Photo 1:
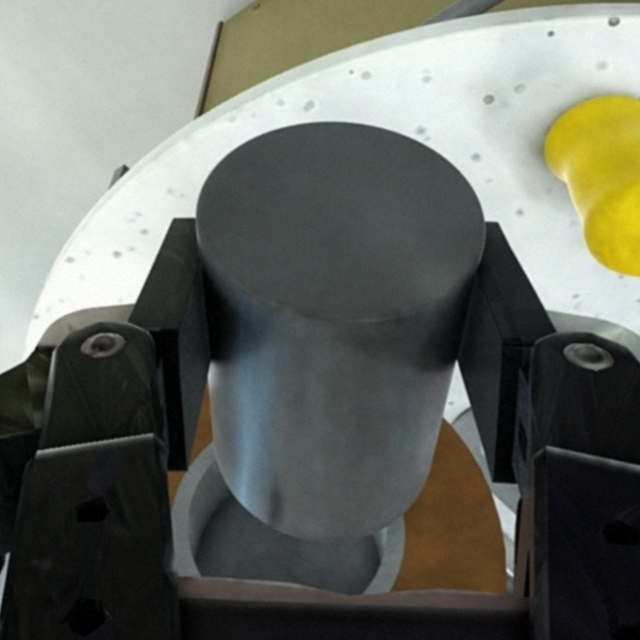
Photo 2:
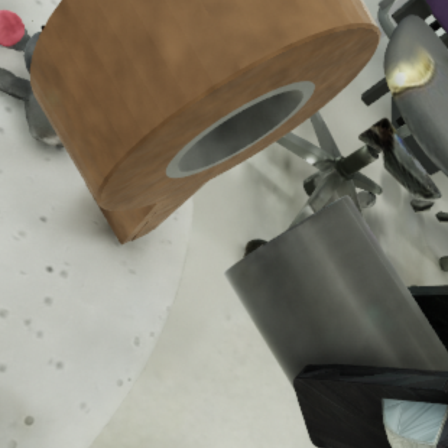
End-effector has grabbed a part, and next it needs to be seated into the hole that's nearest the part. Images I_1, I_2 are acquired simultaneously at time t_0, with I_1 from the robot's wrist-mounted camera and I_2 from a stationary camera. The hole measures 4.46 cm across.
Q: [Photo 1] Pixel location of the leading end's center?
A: [321, 430]
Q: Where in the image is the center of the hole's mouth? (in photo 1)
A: [286, 517]
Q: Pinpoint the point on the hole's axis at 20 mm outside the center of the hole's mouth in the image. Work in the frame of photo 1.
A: [286, 465]
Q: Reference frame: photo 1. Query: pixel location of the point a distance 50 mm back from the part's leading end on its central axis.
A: [333, 257]
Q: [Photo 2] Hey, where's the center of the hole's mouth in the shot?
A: [240, 133]
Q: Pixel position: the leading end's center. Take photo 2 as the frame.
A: [284, 234]
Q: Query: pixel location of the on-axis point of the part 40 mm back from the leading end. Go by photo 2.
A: [356, 349]
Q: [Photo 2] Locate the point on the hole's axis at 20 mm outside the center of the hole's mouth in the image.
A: [273, 189]
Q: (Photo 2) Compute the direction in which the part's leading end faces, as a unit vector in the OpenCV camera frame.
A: [-0.53, -0.85, 0.03]
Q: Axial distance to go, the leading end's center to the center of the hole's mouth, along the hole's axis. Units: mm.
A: 34 mm
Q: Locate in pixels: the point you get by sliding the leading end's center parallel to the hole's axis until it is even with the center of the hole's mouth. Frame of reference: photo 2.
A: [227, 136]
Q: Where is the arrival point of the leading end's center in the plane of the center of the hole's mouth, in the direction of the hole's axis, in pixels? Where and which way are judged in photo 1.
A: [319, 521]
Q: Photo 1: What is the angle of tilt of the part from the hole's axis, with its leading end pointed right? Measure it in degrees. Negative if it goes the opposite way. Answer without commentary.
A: -1
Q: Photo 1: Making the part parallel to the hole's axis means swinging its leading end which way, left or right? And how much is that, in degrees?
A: Right, 1 deg
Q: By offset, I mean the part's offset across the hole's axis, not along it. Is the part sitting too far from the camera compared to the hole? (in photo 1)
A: No
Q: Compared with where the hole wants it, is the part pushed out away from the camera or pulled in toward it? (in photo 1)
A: Pulled in
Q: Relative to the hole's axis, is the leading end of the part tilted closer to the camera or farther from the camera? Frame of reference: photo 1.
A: Farther
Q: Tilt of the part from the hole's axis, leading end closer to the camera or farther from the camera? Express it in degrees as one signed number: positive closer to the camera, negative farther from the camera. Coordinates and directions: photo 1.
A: -3
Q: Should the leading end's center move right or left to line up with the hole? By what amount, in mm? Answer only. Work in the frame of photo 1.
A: Left, 7 mm
